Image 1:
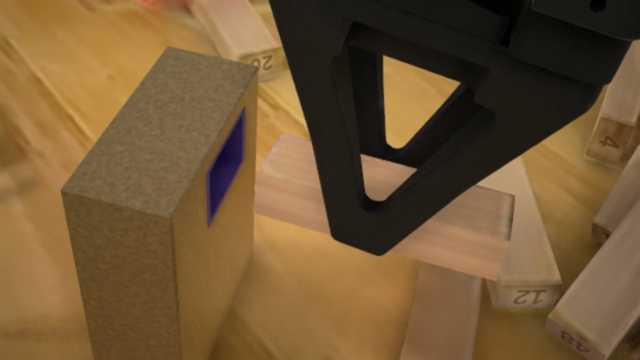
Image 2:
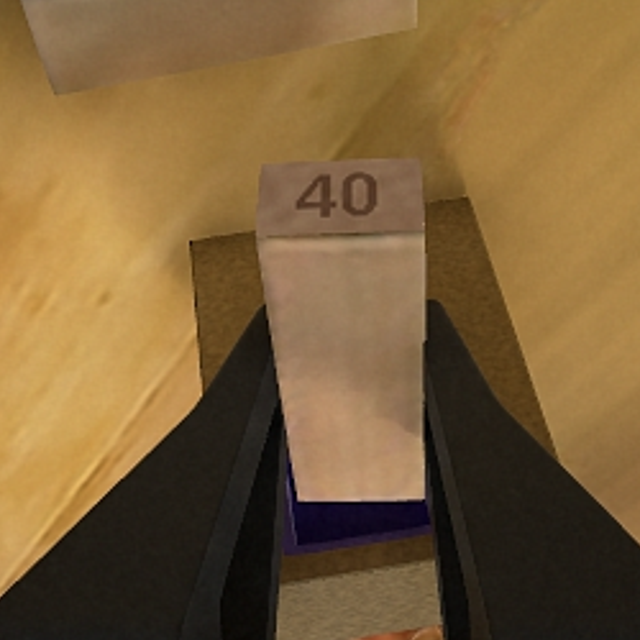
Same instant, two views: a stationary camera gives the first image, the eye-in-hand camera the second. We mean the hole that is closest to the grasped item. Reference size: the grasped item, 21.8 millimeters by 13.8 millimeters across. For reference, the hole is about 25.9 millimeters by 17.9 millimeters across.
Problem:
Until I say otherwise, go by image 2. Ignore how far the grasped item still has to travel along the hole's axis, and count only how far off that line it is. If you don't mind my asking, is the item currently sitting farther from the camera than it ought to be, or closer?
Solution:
closer

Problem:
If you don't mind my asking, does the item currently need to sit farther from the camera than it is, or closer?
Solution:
farther

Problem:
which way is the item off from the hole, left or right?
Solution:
right

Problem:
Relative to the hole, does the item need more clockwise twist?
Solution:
No.
